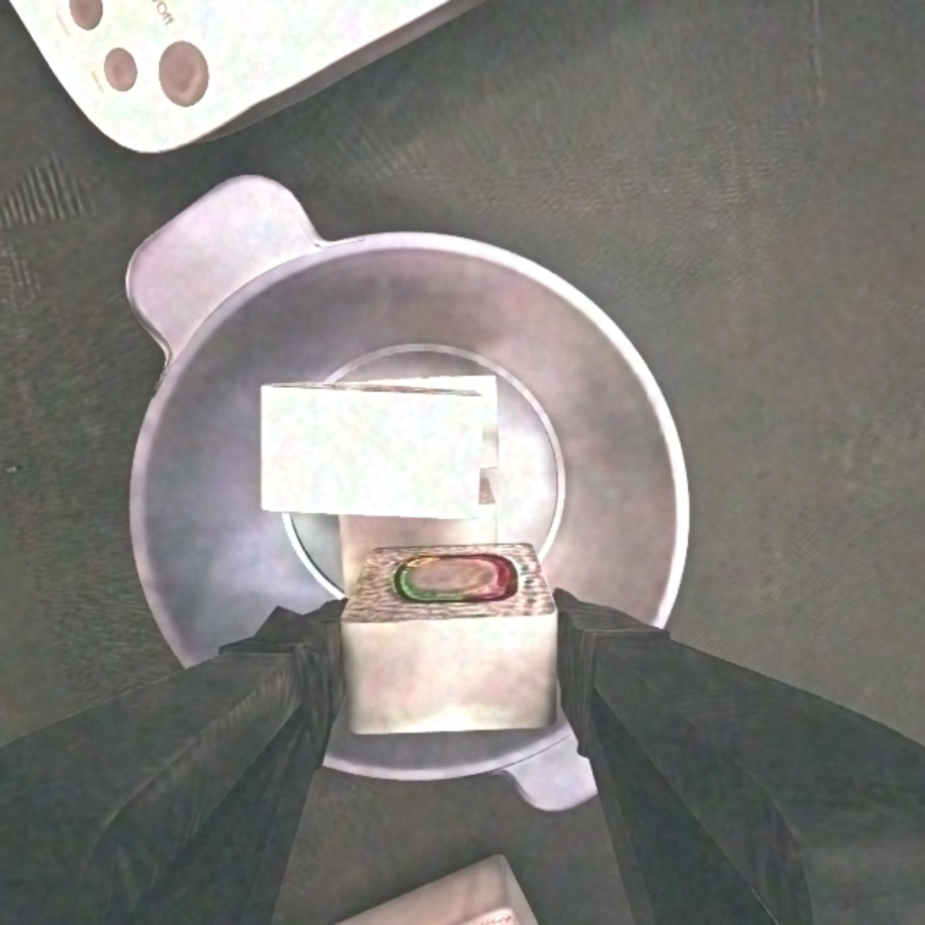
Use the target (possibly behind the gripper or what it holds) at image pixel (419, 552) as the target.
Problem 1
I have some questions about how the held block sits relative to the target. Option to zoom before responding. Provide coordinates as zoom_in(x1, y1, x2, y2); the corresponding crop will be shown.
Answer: zoom_in(180, 330, 580, 730)
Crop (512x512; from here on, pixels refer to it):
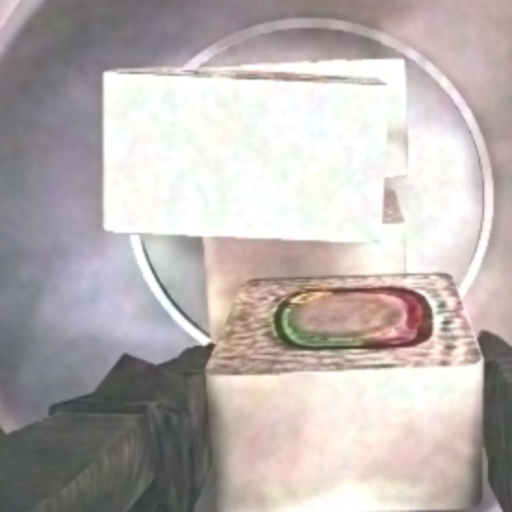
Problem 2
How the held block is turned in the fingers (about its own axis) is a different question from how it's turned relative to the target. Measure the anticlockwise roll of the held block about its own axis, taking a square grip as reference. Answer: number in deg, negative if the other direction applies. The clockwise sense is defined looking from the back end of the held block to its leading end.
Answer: 1
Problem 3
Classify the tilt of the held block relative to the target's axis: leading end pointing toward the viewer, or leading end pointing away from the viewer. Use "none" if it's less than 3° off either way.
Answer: Toward
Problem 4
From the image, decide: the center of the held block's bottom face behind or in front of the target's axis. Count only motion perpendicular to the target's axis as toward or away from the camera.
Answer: Behind
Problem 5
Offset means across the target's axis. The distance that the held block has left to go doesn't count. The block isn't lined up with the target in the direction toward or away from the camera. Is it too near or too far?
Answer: Too far
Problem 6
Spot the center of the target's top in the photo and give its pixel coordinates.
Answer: (307, 284)
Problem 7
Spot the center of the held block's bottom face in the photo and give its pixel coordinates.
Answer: (350, 329)
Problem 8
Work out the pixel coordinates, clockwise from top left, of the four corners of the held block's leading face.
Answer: (246, 278), (450, 271), (451, 378), (252, 385)
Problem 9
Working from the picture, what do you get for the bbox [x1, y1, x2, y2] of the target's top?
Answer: [202, 221, 408, 346]
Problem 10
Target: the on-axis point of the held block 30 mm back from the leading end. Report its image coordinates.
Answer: (350, 416)
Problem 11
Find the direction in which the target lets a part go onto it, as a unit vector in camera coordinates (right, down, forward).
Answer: [-0.04, -0.15, 0.99]
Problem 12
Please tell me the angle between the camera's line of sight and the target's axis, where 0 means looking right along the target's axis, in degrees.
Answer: 17°
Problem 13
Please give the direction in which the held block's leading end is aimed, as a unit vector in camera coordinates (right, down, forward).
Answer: [-0.01, -0.21, 0.98]
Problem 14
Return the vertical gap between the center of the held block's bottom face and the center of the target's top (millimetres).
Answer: 2.3 mm
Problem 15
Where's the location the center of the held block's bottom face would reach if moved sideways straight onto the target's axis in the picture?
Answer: (306, 288)
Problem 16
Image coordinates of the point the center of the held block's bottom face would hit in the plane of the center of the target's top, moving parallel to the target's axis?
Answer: (349, 325)
